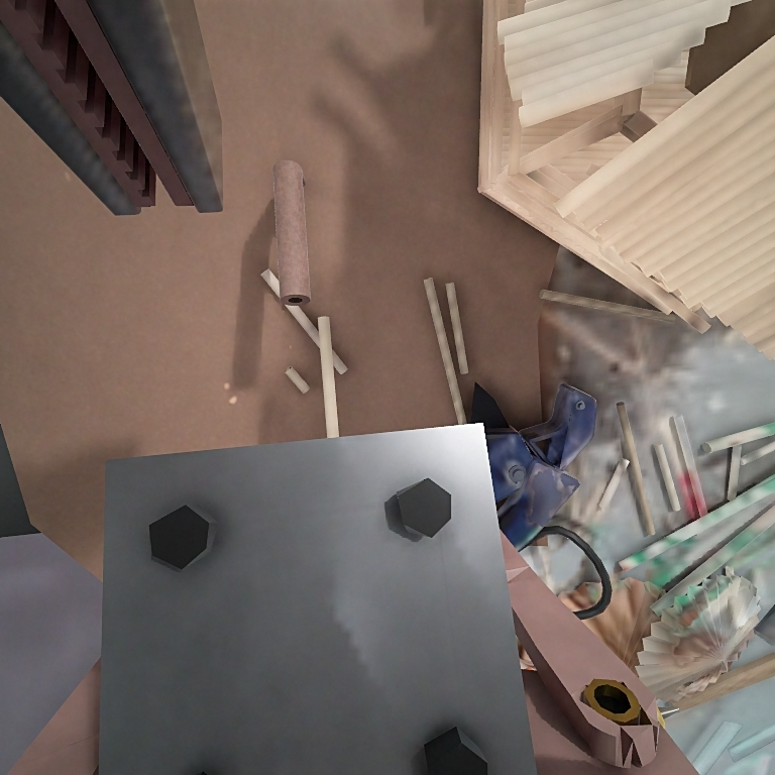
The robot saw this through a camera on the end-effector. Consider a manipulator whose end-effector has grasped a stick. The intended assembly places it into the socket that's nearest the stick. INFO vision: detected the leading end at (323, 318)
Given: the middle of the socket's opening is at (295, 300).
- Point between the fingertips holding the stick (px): (336, 483)
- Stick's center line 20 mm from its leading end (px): (327, 370)
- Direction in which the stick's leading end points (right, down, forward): [-0.09, -0.99, 0.11]
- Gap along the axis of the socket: 6.2 mm
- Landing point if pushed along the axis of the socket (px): (322, 302)
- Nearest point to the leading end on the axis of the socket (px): (296, 316)
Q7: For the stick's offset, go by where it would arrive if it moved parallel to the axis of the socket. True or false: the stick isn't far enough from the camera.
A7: False
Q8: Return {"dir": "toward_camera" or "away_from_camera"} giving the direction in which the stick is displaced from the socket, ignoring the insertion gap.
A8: {"dir": "away_from_camera"}
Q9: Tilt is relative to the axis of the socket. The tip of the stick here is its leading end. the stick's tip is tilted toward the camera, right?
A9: yes
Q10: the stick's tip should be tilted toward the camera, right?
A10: no
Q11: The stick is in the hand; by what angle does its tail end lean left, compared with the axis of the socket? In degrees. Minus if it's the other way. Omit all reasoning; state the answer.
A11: -1
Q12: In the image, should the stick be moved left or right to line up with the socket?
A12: Left
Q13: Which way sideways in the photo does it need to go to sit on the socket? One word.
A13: left
